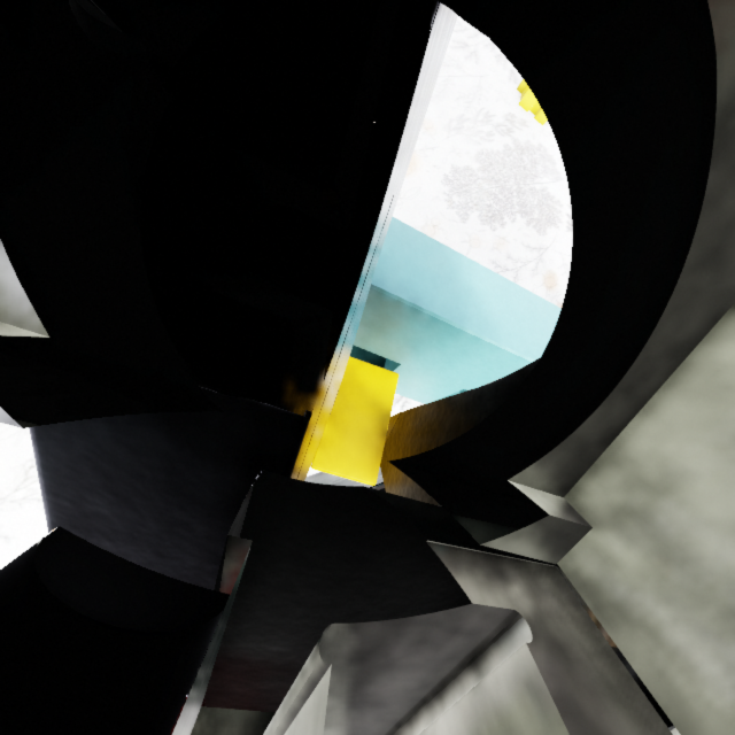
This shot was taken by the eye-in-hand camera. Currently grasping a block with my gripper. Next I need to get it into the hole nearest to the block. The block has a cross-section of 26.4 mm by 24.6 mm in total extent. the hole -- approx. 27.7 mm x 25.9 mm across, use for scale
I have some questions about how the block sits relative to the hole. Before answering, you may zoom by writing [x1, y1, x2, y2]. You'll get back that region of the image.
[270, 350, 460, 540]
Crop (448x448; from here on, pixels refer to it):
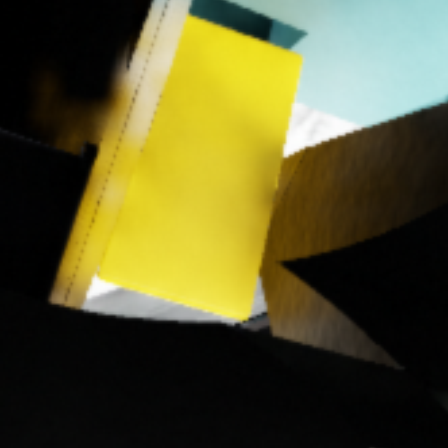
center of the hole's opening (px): [226, 33]
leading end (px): [230, 54]
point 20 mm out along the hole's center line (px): [203, 117]
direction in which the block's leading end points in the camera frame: [0.25, -0.87, 0.43]
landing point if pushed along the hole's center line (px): [233, 44]
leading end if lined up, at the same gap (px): [223, 43]

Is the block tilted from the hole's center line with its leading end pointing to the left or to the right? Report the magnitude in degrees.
1° right

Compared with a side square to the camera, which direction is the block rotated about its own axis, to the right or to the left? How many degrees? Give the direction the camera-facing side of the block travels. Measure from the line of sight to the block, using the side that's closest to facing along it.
8° right
